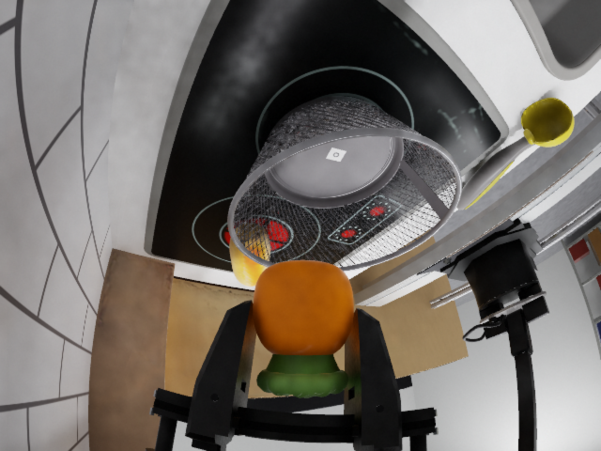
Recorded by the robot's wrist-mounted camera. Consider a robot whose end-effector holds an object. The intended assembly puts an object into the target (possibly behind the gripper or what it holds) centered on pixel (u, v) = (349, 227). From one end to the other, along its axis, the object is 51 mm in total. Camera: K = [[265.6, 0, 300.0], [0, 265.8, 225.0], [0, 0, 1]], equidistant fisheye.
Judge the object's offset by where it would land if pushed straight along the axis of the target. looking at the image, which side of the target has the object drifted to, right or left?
left
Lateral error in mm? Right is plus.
-24 mm
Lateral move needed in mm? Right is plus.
24 mm
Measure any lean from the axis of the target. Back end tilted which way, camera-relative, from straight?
Away from the camera.
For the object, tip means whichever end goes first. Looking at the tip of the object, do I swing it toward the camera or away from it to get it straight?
Away
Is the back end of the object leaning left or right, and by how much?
Left, 6°
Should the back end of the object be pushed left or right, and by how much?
Right, 6°
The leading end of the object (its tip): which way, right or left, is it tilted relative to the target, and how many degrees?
Right, 6°
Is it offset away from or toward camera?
Toward
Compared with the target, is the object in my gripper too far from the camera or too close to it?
It's too close to the camera.
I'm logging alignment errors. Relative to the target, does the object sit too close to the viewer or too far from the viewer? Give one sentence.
It sits too close to the viewer.
